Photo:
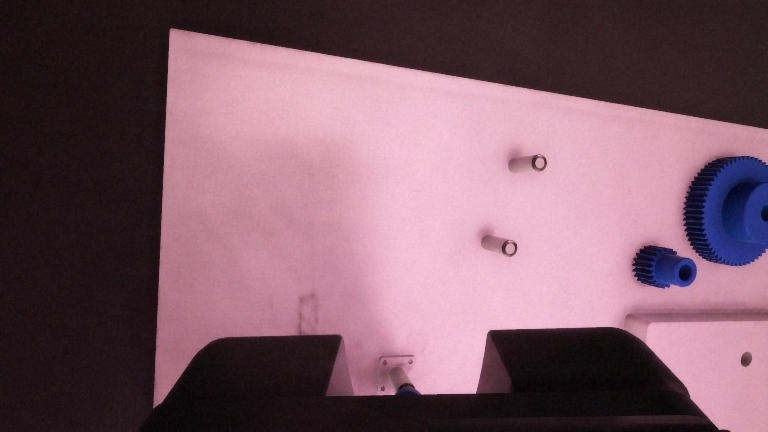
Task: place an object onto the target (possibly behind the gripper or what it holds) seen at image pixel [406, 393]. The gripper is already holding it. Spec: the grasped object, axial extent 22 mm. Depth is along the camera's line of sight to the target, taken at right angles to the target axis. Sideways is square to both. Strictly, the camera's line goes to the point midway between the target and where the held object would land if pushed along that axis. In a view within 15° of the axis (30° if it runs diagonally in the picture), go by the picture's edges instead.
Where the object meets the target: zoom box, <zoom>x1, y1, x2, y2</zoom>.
<zoom>360, 332, 460, 432</zoom>
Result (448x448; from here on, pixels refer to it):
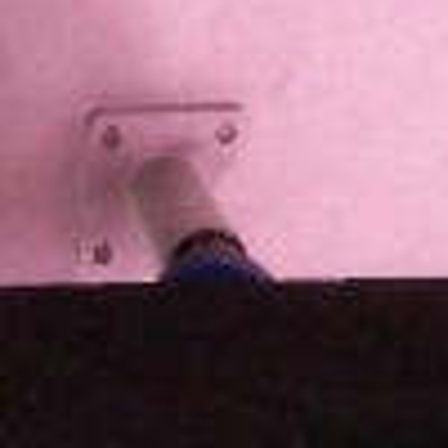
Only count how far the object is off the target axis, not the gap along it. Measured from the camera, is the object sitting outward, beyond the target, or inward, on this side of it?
Outward
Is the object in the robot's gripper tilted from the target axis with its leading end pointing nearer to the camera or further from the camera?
further
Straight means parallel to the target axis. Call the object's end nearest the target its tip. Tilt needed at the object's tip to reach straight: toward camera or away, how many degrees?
Toward, 15°
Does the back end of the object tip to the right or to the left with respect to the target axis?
left
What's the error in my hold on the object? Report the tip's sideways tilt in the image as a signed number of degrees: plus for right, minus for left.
10°
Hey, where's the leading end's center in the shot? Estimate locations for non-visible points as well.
[215, 325]
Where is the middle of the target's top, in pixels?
[209, 273]
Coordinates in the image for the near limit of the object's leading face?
[181, 254]
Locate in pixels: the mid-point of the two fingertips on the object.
[210, 344]
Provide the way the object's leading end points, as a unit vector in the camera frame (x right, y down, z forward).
[0.04, 0.07, 1.00]
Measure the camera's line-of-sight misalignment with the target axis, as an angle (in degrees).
35
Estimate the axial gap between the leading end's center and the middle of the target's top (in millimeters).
2
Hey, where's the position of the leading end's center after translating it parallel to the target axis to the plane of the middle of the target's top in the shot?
[208, 311]
